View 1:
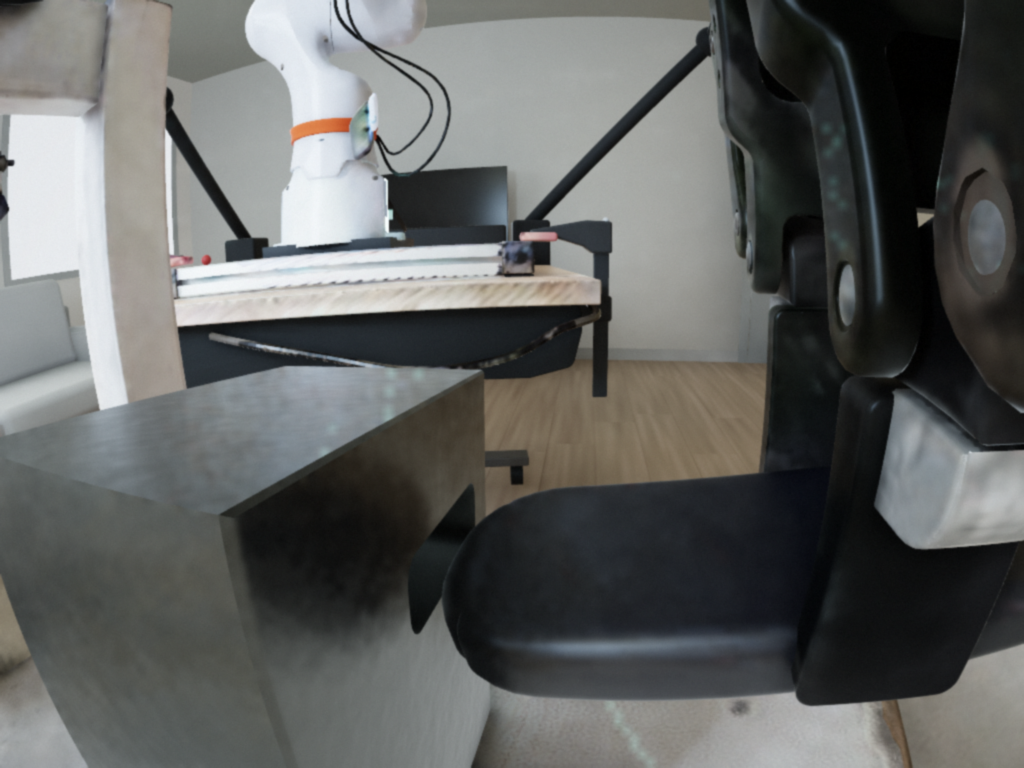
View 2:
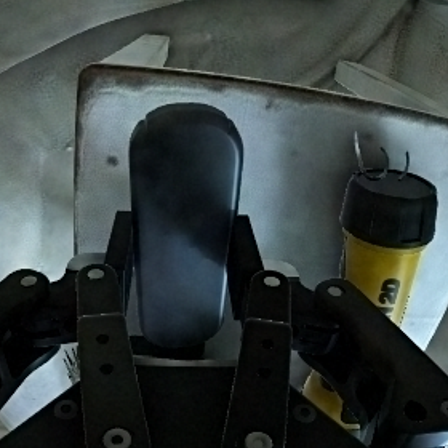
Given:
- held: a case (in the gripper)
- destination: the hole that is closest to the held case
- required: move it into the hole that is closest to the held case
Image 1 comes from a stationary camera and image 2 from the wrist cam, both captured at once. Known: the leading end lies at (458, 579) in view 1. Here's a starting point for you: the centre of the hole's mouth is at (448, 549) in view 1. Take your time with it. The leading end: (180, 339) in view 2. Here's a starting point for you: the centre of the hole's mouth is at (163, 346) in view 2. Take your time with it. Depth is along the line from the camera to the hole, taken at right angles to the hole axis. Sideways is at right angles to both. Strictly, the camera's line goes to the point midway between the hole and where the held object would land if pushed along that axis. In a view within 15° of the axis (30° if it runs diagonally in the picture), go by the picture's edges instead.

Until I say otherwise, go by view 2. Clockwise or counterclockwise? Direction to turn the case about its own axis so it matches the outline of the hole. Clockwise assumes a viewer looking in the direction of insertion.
Clockwise

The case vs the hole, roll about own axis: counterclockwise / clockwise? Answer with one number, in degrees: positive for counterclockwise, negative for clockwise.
14

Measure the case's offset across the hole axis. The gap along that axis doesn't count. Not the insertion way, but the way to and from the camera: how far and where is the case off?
0.8 mm too close to the camera

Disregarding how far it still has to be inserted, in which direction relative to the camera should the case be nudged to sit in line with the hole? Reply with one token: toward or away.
away

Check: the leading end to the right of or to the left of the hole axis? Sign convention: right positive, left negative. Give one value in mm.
8.2

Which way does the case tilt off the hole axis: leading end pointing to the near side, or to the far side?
Far side

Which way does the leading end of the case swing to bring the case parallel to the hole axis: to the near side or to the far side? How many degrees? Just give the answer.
Near side, 9°

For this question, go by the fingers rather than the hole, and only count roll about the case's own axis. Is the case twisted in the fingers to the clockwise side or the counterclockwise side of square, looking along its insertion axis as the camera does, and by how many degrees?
the counterclockwise side, 7 degrees

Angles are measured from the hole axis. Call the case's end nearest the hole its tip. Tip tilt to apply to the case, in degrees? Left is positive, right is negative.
-4°
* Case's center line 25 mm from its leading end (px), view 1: (614, 581)
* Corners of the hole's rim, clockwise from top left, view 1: (474, 477), (475, 538), (413, 644), (405, 565)
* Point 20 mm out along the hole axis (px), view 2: (159, 314)
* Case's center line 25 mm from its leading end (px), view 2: (181, 303)
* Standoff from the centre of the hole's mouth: 4.1 mm
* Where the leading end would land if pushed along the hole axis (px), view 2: (181, 345)
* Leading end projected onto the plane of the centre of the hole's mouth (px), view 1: (433, 576)

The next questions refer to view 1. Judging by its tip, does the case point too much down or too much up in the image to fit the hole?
down
